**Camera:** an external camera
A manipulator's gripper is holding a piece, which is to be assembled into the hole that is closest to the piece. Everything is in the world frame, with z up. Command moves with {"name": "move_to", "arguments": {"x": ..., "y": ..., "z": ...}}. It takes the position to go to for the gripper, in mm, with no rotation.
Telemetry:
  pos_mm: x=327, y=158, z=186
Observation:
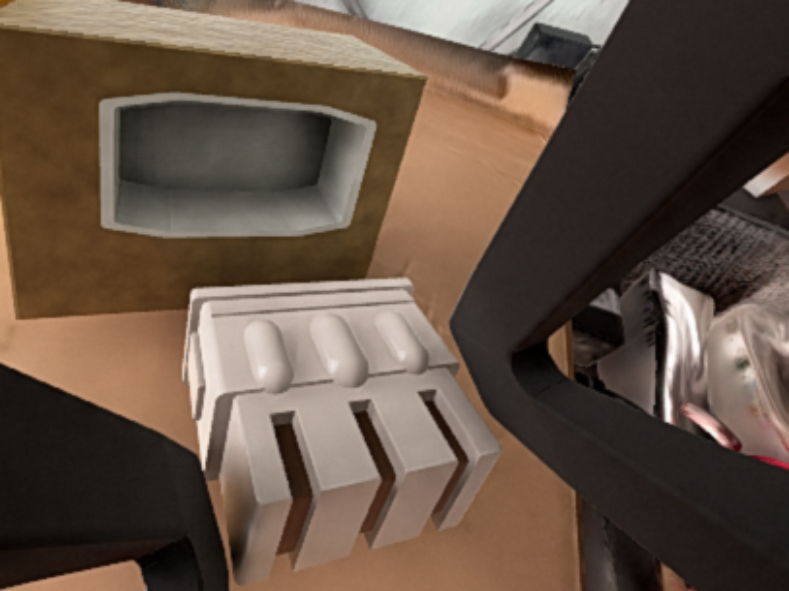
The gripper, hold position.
{"name": "move_to", "arguments": {"x": 327, "y": 158, "z": 186}}
